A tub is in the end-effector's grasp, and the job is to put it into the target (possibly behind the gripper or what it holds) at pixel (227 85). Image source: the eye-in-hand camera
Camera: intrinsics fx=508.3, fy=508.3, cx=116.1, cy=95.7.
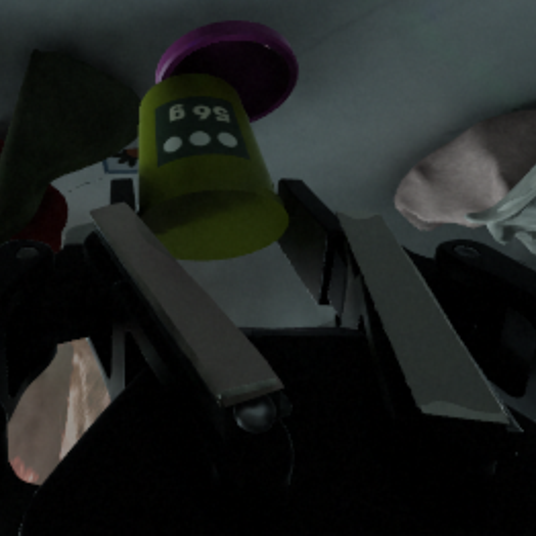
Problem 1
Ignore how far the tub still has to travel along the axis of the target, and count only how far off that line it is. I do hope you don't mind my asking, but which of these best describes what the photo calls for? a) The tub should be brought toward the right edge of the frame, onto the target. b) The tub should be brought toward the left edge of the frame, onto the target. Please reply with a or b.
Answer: a
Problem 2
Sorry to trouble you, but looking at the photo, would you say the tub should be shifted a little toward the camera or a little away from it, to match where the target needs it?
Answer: toward
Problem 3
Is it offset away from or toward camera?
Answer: Away
